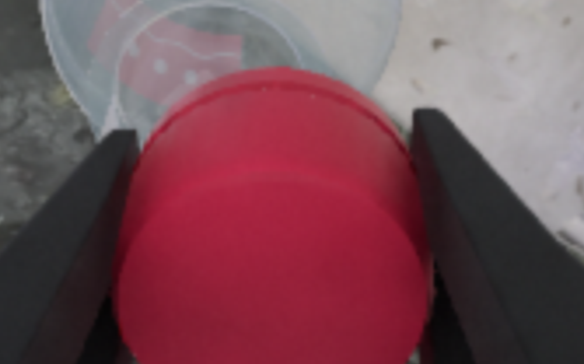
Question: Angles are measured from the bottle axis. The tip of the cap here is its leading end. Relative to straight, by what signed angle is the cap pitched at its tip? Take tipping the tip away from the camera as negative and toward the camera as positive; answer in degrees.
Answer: +3°

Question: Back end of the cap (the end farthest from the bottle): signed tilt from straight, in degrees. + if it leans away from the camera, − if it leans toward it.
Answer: 3°

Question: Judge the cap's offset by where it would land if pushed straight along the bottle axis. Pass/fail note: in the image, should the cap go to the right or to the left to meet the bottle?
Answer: To the left
